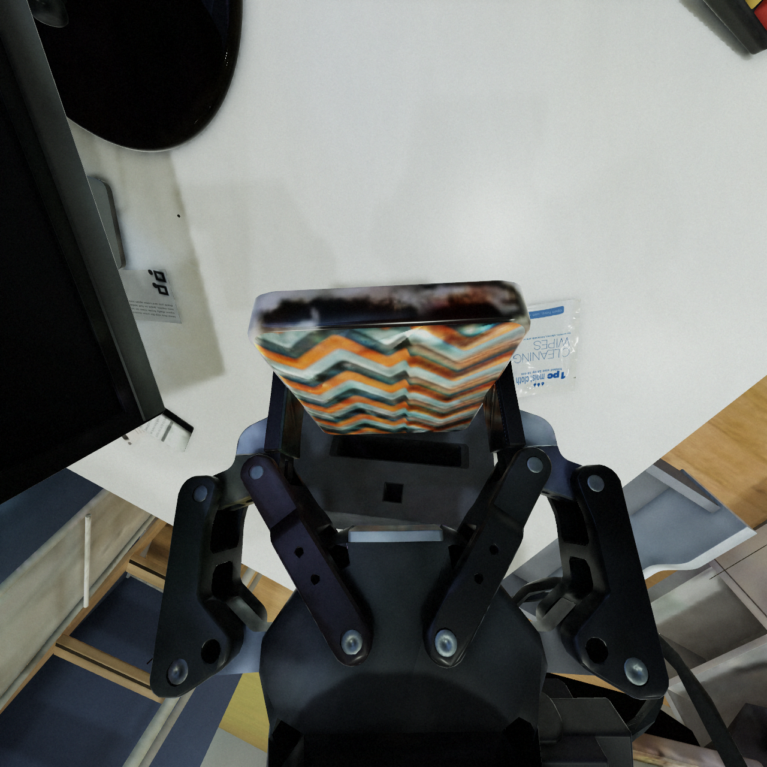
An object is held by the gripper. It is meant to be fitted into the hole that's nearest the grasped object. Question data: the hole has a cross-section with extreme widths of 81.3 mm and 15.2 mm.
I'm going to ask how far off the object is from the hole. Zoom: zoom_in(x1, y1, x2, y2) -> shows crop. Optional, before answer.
zoom_in(170, 150, 570, 550)
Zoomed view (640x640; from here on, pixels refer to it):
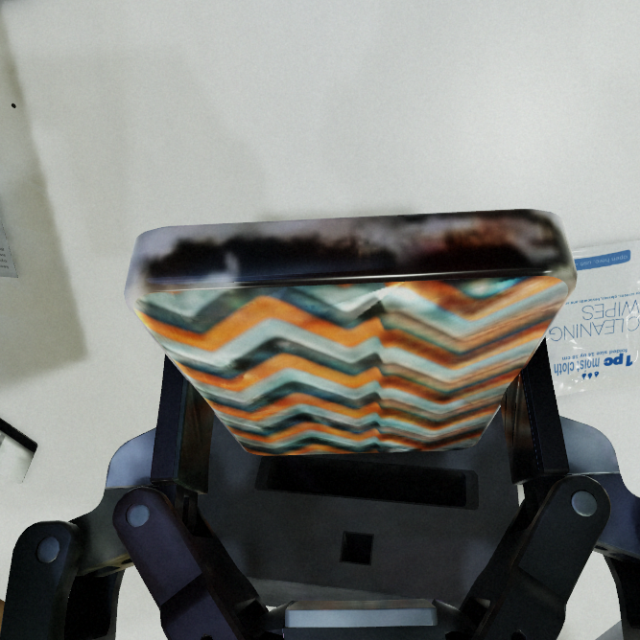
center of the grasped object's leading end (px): (359, 434)
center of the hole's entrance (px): (364, 480)
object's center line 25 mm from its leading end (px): (357, 410)
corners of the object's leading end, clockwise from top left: (257, 419), (461, 412), (466, 451), (255, 457)
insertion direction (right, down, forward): [0.08, 0.60, 0.79]
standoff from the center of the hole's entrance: 32.7 mm
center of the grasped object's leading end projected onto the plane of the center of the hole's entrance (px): (363, 474)
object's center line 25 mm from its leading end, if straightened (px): (355, 395)

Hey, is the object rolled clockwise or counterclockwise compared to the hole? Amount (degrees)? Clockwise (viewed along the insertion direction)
7° counterclockwise

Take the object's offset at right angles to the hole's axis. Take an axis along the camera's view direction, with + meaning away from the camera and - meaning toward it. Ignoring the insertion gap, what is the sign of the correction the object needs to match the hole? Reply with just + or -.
-

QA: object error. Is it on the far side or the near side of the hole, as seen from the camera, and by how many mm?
Far side, 2.4 mm

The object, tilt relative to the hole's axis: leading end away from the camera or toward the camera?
away

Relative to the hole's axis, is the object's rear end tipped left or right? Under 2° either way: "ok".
ok
